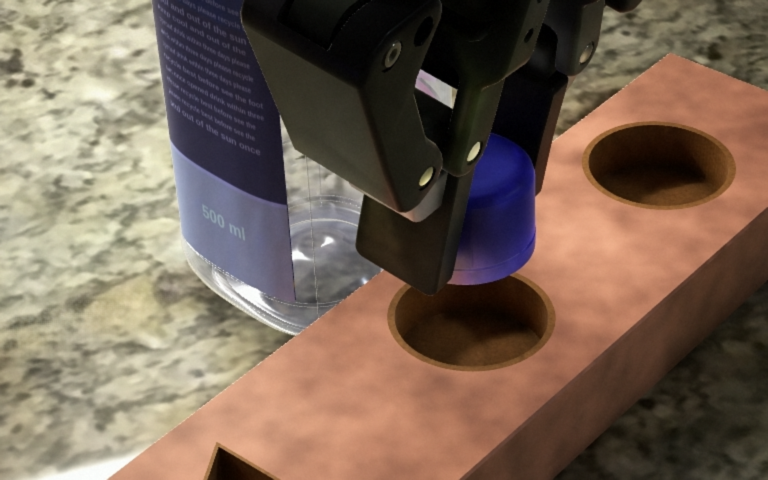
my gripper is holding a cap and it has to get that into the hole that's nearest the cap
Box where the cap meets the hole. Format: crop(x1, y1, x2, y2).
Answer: crop(260, 60, 680, 480)
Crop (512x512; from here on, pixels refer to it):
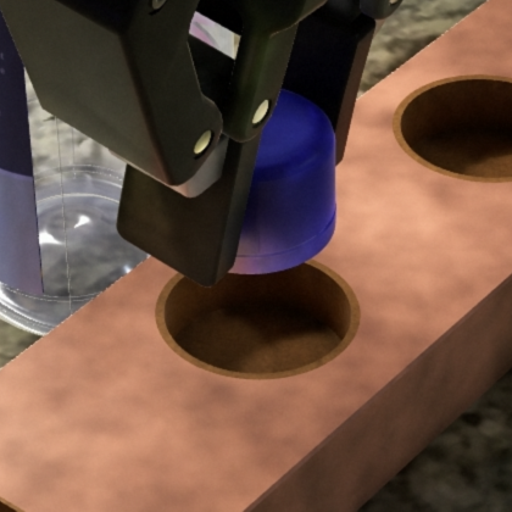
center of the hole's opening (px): [257, 312]
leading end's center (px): [250, 222]
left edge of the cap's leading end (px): [166, 222]
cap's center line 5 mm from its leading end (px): [250, 200]
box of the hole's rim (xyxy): [164, 254, 351, 373]
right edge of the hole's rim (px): [351, 313]
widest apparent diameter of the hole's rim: 187 px
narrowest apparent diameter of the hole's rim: 119 px
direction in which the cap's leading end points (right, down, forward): [0.03, 0.80, 0.61]
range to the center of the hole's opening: 48.2 cm
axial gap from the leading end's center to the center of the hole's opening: 0.031 m
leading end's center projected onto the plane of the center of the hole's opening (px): [249, 351]
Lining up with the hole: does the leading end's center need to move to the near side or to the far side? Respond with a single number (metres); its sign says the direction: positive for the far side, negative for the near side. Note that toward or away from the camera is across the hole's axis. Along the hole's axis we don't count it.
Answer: 0.012
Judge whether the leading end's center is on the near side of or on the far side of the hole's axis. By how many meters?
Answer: near side, 0.012 m
